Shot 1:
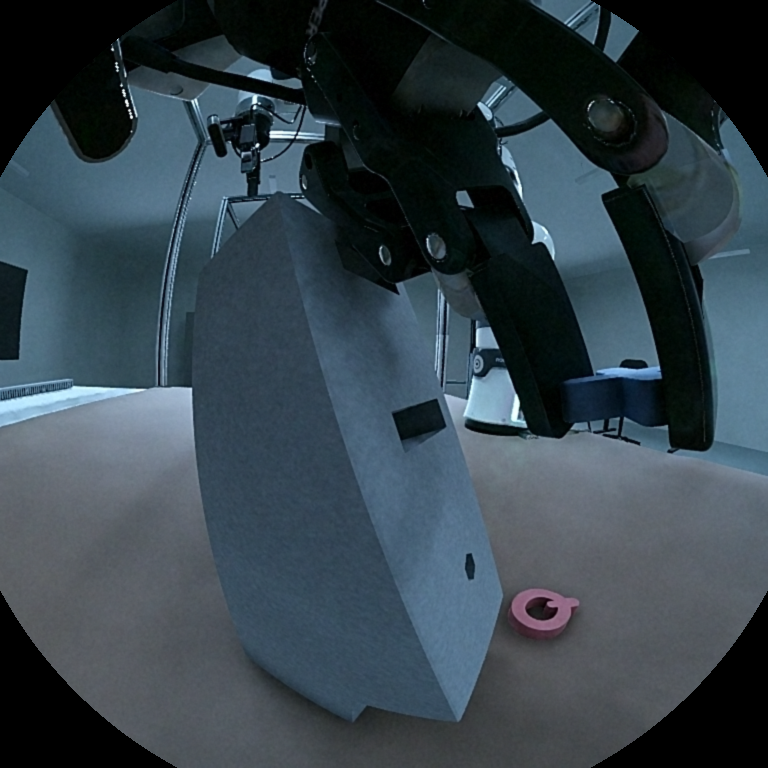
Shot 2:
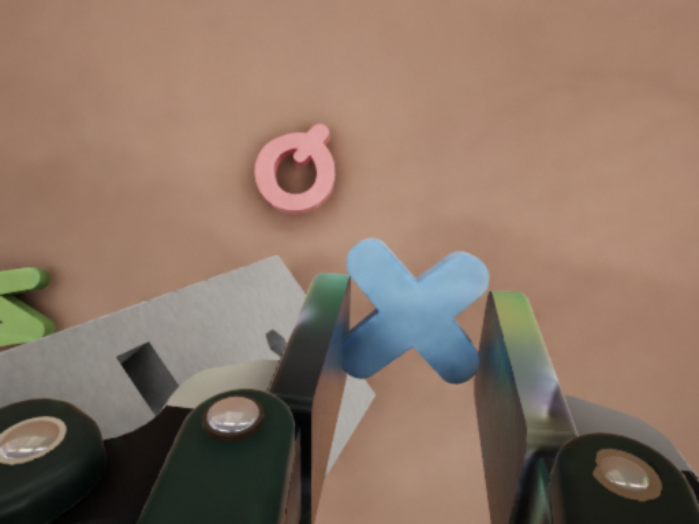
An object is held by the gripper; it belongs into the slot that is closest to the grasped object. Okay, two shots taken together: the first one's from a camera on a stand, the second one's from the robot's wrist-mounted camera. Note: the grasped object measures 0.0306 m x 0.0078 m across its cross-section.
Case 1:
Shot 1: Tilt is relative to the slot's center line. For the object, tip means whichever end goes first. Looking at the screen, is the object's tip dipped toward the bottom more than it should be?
No
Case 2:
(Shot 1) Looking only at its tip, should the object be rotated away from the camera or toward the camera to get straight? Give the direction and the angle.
Away from the camera, 7°
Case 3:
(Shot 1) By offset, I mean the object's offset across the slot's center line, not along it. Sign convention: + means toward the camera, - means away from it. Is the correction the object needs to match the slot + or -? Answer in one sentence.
The correction is -.
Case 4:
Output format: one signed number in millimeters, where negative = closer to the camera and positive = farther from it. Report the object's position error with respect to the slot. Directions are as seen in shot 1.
-9
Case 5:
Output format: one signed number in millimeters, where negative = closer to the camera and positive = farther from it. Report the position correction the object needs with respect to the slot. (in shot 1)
9
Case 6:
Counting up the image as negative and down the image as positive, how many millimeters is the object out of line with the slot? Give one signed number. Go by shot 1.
+6 mm
